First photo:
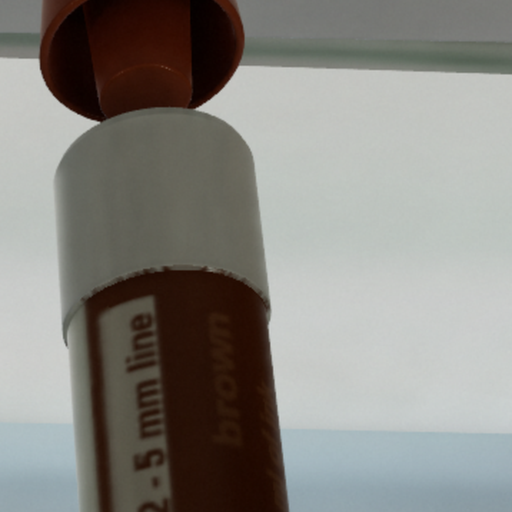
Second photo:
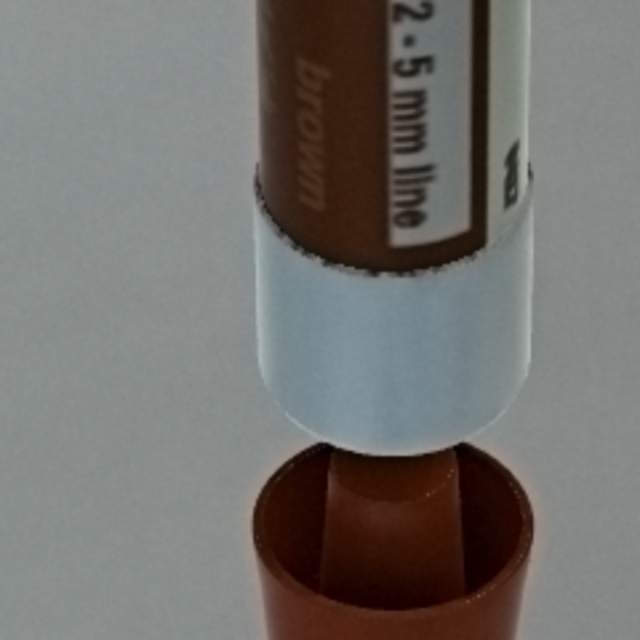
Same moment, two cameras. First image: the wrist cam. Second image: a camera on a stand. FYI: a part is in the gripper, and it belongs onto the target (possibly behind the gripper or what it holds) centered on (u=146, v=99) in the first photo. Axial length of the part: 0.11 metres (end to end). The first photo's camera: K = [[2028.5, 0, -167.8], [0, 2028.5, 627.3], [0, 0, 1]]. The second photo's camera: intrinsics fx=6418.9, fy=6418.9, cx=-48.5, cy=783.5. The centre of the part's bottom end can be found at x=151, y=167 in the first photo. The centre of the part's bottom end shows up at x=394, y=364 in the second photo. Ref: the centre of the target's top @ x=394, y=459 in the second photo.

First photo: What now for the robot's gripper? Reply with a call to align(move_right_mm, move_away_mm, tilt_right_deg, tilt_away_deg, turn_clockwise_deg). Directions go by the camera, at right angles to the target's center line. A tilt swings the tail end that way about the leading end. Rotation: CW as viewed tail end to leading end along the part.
align(0.1, 0.1, 0, -4, 0)
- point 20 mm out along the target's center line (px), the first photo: x=164, y=272
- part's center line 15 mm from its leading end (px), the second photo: x=394, y=198
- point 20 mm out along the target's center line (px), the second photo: x=398, y=227
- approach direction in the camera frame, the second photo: [0.04, 0.71, 0.71]
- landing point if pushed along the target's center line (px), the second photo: x=392, y=458
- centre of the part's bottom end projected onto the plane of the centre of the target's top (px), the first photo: x=144, y=98
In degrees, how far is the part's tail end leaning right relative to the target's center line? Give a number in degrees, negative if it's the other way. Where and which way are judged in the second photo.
-1
